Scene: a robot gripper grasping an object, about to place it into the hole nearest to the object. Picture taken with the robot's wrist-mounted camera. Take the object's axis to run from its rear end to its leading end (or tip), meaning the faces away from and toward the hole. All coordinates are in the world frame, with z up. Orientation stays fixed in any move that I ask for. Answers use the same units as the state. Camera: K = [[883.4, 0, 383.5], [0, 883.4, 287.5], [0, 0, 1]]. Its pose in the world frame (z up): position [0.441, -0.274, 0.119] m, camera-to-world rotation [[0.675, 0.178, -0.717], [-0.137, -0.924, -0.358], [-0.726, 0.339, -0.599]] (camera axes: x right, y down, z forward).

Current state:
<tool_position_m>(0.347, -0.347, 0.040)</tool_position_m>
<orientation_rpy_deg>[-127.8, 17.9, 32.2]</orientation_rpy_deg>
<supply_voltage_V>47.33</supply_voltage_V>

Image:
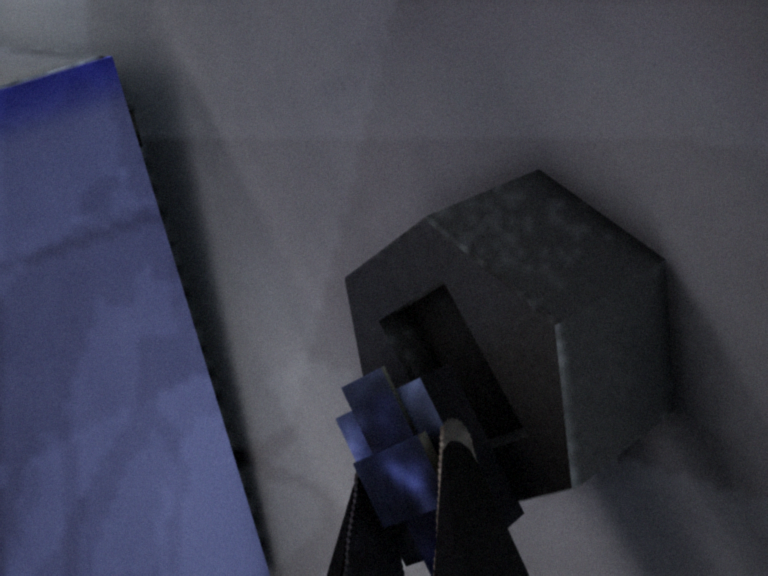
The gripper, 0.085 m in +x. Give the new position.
(0.432, -0.347, 0.040)
